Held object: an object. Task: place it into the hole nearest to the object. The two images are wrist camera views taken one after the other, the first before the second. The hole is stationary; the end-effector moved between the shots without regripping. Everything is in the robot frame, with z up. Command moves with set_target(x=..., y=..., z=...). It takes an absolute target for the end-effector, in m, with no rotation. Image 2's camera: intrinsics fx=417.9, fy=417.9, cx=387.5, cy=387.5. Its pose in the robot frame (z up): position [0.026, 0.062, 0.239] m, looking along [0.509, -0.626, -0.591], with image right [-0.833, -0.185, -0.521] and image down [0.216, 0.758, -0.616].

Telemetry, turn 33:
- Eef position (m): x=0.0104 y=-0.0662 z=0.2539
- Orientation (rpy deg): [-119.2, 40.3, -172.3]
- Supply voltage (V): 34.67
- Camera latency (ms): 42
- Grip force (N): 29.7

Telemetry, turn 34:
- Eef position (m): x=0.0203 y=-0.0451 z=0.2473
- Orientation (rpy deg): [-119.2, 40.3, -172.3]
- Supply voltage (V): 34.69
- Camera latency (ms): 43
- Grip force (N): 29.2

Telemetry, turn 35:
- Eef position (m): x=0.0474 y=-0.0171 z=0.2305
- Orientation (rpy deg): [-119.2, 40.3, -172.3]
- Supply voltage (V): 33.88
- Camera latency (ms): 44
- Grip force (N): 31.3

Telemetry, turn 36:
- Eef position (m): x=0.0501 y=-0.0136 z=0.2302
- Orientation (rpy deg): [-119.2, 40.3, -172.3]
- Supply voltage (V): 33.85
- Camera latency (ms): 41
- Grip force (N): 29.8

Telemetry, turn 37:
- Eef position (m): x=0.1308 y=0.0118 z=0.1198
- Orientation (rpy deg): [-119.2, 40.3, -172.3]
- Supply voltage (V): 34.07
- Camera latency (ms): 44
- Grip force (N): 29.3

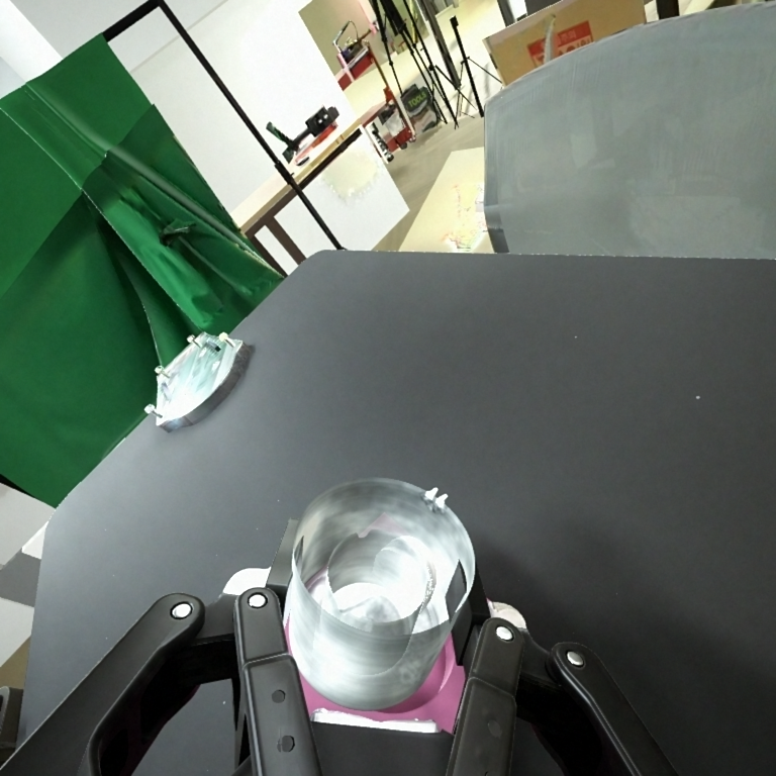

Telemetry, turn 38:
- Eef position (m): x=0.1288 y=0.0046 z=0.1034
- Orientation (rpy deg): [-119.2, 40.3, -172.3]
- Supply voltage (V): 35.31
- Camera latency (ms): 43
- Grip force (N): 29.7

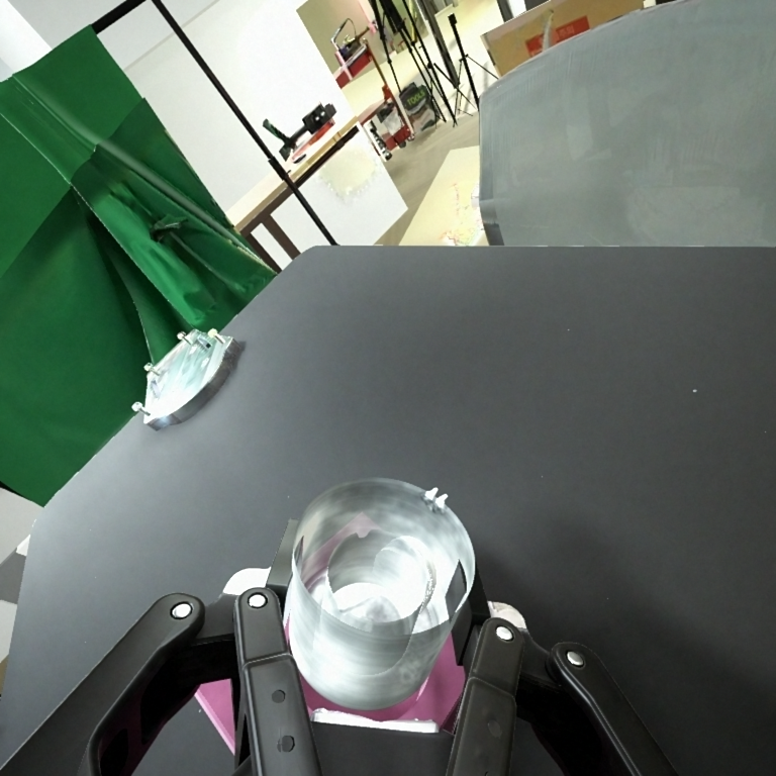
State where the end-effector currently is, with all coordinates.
x=0.1288 y=0.0046 z=0.1034

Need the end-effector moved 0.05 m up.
set_target(x=0.1288, y=0.0046, z=0.1534)

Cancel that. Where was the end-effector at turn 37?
x=0.1308 y=0.0118 z=0.1198
